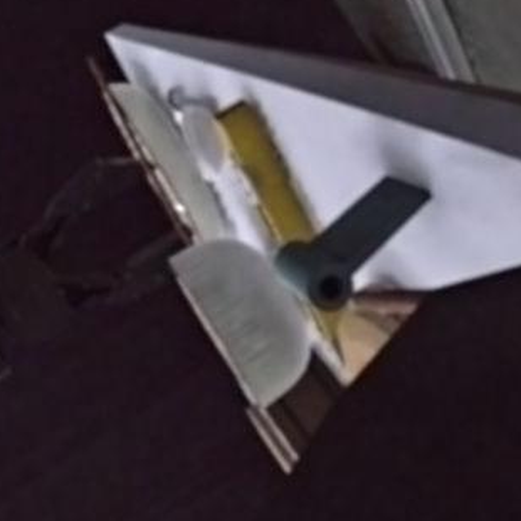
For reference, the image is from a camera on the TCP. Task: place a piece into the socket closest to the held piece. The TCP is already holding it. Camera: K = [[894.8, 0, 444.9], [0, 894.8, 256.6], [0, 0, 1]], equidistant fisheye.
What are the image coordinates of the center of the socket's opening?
(330, 288)
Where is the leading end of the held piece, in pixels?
(359, 299)
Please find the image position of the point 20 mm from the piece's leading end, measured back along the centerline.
(393, 299)
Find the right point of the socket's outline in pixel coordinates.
(343, 286)
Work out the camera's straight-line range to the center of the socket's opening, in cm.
25.6 cm
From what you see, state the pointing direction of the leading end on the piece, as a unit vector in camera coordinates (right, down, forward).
[-0.48, 0.03, 0.88]
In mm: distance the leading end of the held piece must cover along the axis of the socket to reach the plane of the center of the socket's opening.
30 mm
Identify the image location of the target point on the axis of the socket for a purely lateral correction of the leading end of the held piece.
(372, 318)
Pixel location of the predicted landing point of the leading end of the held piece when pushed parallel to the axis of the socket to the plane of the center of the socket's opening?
(318, 270)
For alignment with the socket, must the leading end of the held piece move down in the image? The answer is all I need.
Yes
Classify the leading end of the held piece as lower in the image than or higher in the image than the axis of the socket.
Higher
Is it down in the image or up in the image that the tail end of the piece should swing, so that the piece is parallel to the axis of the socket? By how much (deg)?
15° down
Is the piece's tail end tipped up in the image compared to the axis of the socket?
Yes
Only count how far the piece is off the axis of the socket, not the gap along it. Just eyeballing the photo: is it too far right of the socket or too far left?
It's too far left.
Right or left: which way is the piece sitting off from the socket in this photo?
left
